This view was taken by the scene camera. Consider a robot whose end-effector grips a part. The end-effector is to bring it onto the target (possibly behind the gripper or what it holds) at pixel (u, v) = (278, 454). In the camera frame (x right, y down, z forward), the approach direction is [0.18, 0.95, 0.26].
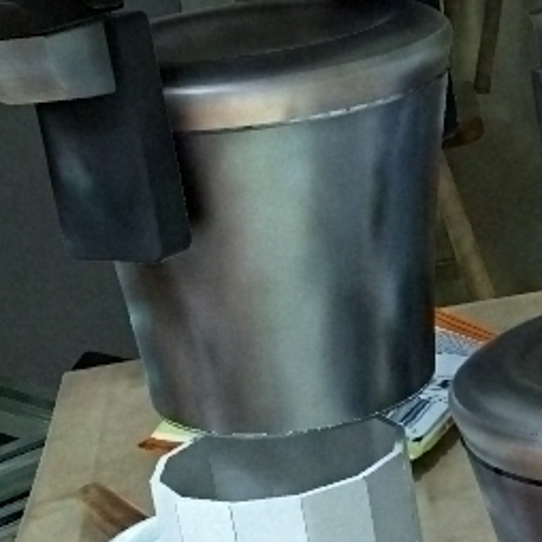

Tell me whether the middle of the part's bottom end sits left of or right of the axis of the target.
Right
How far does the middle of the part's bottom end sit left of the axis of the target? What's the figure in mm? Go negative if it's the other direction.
-4.6
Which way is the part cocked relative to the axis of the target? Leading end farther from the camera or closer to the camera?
Farther
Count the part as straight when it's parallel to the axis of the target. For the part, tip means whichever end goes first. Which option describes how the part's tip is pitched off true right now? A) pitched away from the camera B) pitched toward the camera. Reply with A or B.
A
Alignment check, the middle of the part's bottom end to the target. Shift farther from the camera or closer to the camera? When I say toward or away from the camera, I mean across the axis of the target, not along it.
Closer
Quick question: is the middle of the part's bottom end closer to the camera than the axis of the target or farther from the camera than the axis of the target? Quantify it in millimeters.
Farther, 12.1 mm
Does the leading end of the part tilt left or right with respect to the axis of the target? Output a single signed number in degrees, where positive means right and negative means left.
-3
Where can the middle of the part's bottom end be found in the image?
(293, 384)
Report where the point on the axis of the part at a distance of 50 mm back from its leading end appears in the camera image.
(256, 97)
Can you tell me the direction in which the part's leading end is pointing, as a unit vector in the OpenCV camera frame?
[0.13, 0.95, 0.30]
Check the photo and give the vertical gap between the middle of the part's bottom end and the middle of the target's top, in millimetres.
7.6 mm
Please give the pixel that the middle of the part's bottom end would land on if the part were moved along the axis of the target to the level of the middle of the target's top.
(300, 426)
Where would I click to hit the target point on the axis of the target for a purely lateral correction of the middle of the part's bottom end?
(270, 411)
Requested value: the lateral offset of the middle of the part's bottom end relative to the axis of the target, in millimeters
12.9 mm
